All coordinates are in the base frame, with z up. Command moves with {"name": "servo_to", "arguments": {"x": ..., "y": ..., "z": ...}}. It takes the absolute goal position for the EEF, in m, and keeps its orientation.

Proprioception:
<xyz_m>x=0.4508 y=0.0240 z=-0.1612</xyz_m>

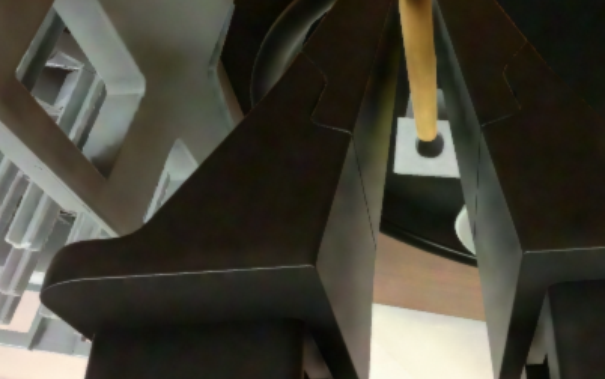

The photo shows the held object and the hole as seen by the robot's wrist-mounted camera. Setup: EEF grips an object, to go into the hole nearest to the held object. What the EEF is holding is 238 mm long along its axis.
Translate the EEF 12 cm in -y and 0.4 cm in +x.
{"name": "servo_to", "arguments": {"x": 0.4548, "y": -0.0960, "z": -0.1612}}
